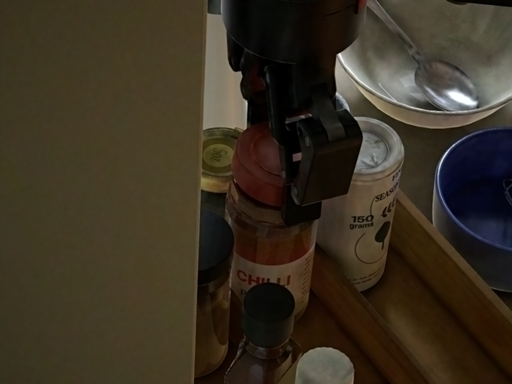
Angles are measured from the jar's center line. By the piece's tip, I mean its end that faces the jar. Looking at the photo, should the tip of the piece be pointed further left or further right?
It should be pointed further right.

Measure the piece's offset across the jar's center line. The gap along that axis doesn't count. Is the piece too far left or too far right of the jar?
right

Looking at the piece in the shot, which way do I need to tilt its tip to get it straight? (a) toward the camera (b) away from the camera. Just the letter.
b

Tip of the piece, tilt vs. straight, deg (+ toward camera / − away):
3°
